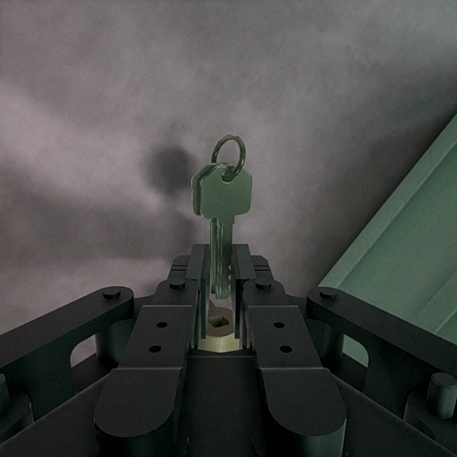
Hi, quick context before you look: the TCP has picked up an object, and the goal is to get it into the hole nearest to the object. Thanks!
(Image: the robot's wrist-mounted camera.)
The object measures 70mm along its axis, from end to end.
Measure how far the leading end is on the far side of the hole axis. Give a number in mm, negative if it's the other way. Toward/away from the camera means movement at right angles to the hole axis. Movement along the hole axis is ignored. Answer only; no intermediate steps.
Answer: 8.4
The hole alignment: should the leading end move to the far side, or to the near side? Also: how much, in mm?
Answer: 8.4 mm to the near side
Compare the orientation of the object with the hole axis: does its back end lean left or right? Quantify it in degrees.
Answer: 1° left
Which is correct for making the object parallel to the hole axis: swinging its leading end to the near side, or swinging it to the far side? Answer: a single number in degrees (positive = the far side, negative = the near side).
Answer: -1
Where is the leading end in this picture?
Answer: [219, 295]
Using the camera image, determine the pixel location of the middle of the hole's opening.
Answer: [217, 321]
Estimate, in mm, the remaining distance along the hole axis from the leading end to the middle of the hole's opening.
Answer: 6.9 mm
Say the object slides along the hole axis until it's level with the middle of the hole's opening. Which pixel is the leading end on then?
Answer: [218, 308]
